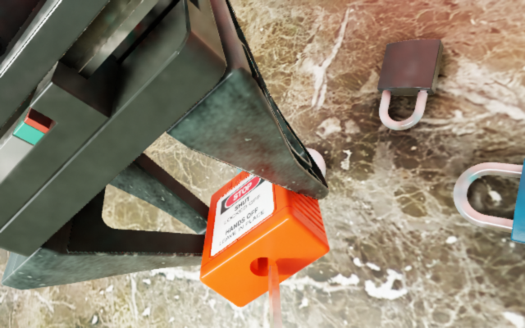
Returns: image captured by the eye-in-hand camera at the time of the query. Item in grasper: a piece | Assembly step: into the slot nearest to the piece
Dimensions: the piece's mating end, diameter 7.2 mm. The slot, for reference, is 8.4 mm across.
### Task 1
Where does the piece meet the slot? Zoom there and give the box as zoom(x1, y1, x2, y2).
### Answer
zoom(190, 208, 310, 328)
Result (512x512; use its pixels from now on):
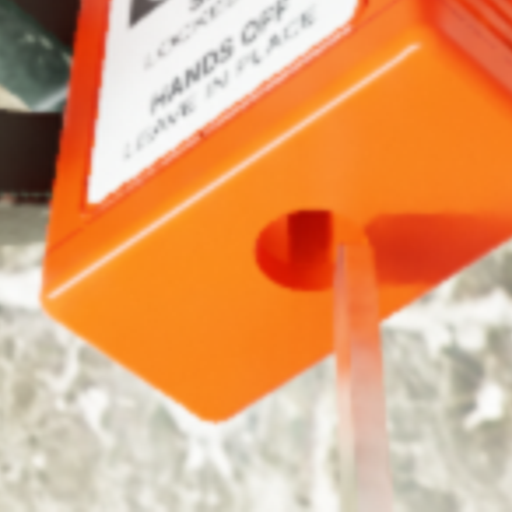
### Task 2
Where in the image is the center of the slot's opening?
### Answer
(311, 250)
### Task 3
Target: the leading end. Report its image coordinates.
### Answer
(351, 255)
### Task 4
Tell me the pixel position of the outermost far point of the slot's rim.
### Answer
(314, 291)
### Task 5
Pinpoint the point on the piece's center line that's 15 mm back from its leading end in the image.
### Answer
(361, 419)
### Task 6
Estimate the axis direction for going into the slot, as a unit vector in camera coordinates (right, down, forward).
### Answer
[-0.03, -0.52, 0.85]
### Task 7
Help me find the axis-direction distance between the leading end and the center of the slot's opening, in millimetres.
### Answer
1.1
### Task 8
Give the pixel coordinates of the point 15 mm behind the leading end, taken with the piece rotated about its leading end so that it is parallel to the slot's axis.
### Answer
(363, 430)
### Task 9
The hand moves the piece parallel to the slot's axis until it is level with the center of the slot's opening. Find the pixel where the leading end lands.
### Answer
(350, 244)
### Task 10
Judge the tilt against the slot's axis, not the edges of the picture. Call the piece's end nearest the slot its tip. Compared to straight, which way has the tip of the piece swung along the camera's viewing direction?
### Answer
Away from the camera
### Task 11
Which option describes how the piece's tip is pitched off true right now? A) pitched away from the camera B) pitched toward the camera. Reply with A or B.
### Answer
A
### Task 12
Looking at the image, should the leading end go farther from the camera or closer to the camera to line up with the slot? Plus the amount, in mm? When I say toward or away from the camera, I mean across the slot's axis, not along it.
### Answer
0.4 mm farther
